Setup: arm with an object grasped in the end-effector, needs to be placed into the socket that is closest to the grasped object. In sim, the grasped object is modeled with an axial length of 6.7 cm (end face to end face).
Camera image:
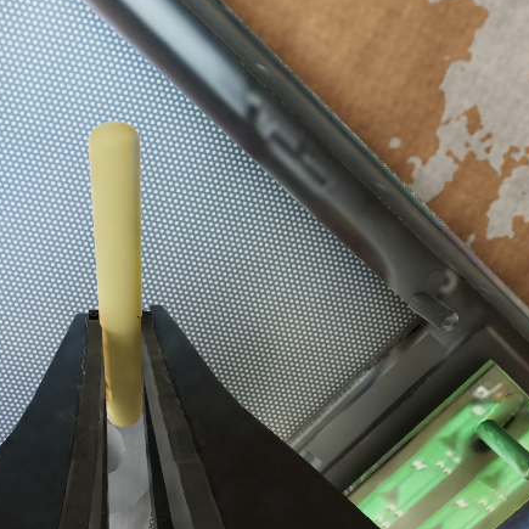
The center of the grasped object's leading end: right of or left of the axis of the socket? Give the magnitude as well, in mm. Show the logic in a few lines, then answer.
Leading end at (124, 415), socket at (97, 447)
Gap along the axis ≈ 15.7 mm
Pushed straight in, it lands at (119, 460)
Its miss has a component of 22.5 px right
Scale that way ≈ 4.29 px/mm
Offset = 22.5 / 4.29 = 5.2 mm
Answer: right, 5.2 mm

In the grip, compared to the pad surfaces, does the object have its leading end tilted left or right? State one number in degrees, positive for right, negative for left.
0

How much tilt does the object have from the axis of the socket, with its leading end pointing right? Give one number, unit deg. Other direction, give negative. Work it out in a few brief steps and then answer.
Leading end at (124, 415)
50 mm back along its center line: (117, 221)
If it were straight, that would be at (144, 218)
The difference has a component of 27.6 px left
At about 5.94 px/mm, that's 27.6 / 5.94 = 4.6 mm
Its tail end leans asin(4.6 / 50) = 5° that way, so its leading end points right
Answer: 5

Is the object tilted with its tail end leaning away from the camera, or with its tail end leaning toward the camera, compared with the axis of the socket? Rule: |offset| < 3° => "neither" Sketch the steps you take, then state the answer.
Leading end at (124, 415)
50 mm back along its center line: (117, 221)
If it were straight, that would be at (144, 218)
The difference has a component of 3.9 px toward the camera
At about 3.2 px/mm, that's 3.9 / 3.2 = 1.2 mm
Its tail end leans asin(1.2 / 50) = 1° that way, so its leading end points away from the camera
Answer: neither

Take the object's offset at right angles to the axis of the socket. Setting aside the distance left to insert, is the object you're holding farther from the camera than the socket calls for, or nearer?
Nearer

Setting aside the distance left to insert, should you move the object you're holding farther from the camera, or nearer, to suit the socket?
Farther
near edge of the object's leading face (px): (123, 431)
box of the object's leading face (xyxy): [107, 400, 141, 431]
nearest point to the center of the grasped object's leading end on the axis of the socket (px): (101, 402)
